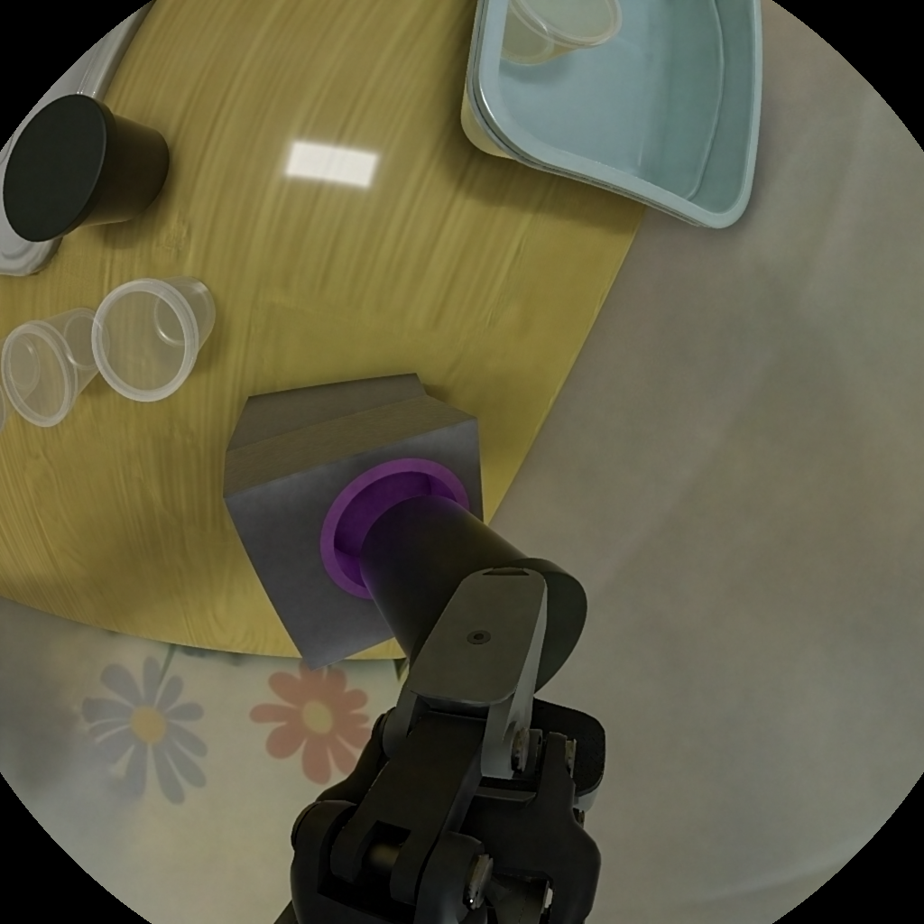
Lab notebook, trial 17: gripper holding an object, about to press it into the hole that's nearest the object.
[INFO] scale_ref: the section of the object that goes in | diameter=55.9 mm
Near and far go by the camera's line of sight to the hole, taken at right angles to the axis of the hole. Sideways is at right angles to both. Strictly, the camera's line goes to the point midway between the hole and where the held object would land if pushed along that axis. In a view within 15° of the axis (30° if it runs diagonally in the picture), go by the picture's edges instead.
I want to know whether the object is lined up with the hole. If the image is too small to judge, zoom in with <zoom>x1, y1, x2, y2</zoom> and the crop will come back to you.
<zoom>300, 360, 550, 610</zoom>
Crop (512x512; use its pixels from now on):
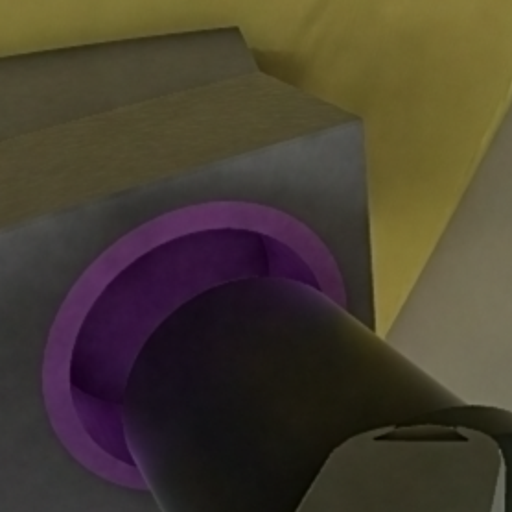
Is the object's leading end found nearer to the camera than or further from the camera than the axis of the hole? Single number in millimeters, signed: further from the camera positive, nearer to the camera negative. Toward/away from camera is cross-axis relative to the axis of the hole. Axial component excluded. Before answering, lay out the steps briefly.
Leading end at (241, 390), hole at (205, 359)
Gap along the axis ≈ 6.7 mm
Pushed straight in, it lands at (228, 375)
Its miss has a component of 27.0 px further from the camera
Scale that way ≈ 3.43 px/mm
Offset = 27.0 / 3.43 = 7.9 mm
=> 7.9
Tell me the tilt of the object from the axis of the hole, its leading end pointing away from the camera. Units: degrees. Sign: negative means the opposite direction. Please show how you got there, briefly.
If it were straight, the object would be seen about 43° from end-on
It's seen about 38° from end-on
Its tail end leans 43 - 38 = 5° nearer to the camera, so its leading end points further from the camera
=> 5
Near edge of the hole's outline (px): (129, 263)
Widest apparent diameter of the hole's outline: 278 px
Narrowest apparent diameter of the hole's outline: 218 px
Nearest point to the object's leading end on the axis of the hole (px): (218, 374)
